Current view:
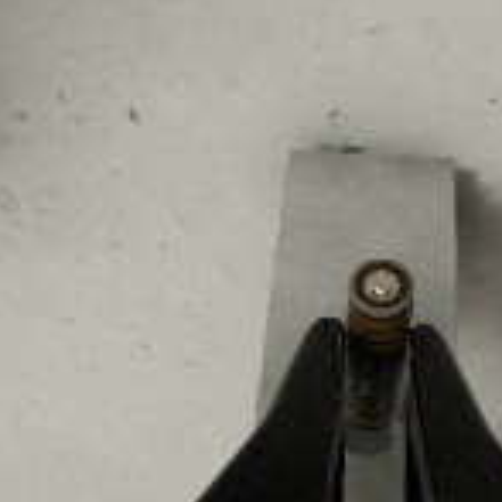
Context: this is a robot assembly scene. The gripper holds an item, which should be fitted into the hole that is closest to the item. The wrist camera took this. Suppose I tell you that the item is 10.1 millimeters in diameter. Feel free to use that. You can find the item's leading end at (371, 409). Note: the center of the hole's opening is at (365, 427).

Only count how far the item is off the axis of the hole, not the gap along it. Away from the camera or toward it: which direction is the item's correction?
Toward the camera.

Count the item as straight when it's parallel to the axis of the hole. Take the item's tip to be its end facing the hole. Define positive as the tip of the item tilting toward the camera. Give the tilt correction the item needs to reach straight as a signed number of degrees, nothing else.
5

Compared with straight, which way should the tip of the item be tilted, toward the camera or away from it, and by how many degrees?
Toward the camera, 5°
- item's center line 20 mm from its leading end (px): (375, 357)
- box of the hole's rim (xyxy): [332, 399, 398, 456]
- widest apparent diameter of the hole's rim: 66 px
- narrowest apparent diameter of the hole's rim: 57 px
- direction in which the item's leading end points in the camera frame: [-0.09, 0.62, 0.78]
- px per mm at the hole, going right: 5.5
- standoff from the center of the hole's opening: 2.0 mm
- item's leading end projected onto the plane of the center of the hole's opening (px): (370, 414)
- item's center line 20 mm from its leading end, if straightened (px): (374, 348)
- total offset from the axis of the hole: 2.8 mm
